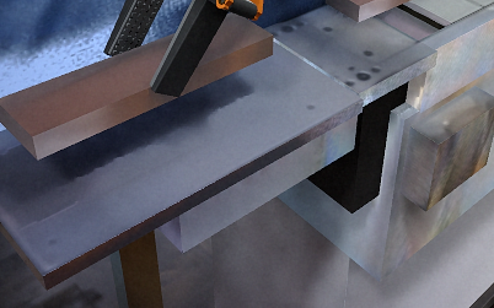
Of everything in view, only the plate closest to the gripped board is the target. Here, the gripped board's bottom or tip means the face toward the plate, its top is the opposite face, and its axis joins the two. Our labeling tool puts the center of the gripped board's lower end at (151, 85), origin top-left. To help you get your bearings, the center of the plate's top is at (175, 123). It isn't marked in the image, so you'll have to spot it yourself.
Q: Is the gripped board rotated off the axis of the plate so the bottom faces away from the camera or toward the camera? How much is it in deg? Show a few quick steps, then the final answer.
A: If it were straight, the gripped board would be seen about 55° from end-on
It's seen about 55° from end-on
Its top leans 55 - 55 = 0°
So: 0 deg
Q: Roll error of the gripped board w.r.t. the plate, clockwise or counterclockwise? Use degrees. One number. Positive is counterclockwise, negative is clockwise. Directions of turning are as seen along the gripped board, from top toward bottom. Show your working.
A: Across its bottom, its midline runs from (18, 141) to (253, 42)
Matched to the plate, that would run from (16, 139) to (255, 43)
So it's rolled about 1° counterclockwise
So: 1
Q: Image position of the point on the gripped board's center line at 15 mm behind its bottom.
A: (149, 66)
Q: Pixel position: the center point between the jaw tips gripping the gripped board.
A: (140, 75)
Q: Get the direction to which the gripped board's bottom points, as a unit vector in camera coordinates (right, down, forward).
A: [-0.12, 0.83, 0.54]
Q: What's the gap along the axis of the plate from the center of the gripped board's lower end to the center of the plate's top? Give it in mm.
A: 34.3 mm
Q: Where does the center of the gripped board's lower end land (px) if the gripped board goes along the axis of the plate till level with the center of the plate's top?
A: (155, 124)
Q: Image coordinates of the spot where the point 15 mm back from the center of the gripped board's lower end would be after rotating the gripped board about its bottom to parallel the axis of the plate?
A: (149, 67)
